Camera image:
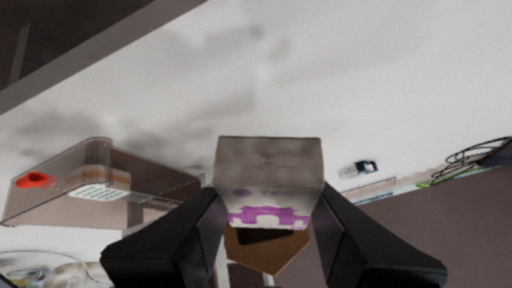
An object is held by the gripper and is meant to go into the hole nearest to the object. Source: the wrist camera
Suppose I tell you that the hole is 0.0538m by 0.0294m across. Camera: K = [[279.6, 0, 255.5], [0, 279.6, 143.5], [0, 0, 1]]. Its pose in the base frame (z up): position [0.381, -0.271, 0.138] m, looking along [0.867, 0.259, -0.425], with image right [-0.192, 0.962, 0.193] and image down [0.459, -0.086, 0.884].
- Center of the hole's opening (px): [263, 224]
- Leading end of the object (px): [268, 209]
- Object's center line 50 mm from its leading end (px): [268, 181]
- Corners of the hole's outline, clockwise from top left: [234, 215], [287, 204], [295, 234], [239, 246]
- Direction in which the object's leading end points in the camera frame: [0.04, 0.51, 0.86]
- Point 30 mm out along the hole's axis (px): [261, 219]

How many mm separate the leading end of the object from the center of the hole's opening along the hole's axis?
Can't tell exactly from nearly end-on: roughly 71 to 100 mm. A side view would help.
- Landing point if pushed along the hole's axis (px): [271, 226]

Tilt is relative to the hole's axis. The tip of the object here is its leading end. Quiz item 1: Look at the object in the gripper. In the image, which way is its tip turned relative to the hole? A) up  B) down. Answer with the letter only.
B

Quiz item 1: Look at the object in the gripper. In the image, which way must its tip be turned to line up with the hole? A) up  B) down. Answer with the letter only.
A

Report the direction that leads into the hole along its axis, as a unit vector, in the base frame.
[0.96, 0.28, 0.00]

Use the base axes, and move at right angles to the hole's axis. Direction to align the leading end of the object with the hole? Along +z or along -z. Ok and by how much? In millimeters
-z, 2.7 mm

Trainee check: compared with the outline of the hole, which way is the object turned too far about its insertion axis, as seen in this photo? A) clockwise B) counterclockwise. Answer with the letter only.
A

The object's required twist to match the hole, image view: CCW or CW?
CCW

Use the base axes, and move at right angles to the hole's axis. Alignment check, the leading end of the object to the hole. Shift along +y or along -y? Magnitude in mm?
-y, 6.8 mm

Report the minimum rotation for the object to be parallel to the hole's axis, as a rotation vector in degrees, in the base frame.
[-2, 5, 4]

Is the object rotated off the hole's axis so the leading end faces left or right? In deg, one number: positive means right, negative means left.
-2.5

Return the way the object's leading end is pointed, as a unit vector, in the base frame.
[0.97, 0.22, 0.10]
